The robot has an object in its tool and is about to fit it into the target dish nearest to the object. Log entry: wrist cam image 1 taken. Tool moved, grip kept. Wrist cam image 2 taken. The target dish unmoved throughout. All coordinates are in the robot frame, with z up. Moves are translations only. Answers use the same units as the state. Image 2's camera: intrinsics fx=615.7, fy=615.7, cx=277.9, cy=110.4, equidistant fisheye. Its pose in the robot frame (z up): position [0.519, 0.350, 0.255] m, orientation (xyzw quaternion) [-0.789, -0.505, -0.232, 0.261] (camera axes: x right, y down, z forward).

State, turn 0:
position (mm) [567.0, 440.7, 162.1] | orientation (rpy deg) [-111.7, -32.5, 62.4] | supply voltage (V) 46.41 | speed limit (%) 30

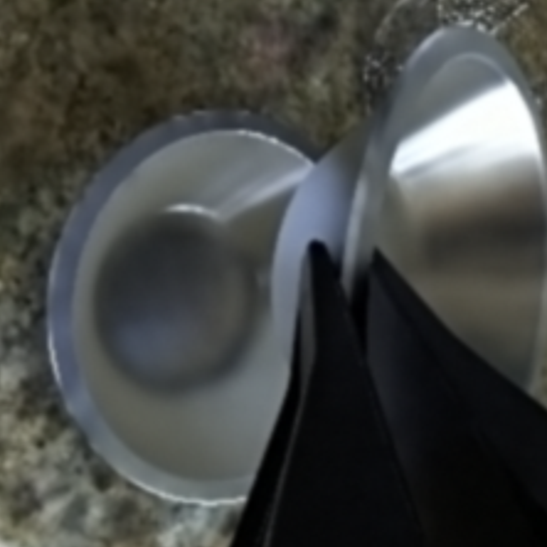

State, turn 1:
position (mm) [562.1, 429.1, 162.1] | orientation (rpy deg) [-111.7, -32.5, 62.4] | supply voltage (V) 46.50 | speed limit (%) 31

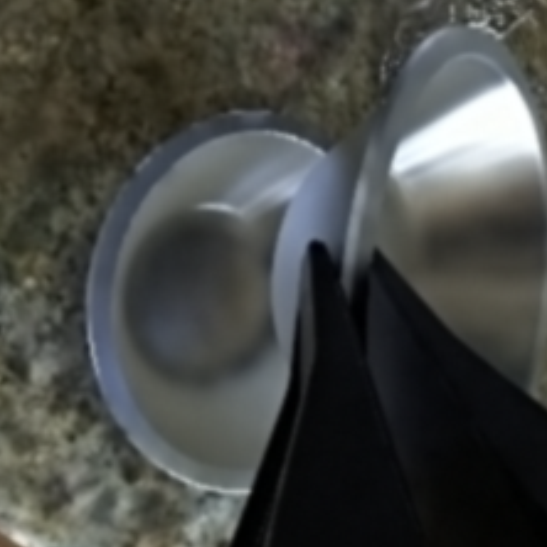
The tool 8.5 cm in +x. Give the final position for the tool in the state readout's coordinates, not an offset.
[647.1, 429.1, 162.1]
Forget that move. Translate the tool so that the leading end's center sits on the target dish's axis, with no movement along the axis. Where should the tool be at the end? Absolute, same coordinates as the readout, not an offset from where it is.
[572.7, 422.4, 162.1]
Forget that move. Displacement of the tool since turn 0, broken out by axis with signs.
[-4.9, -11.6, 0.0]
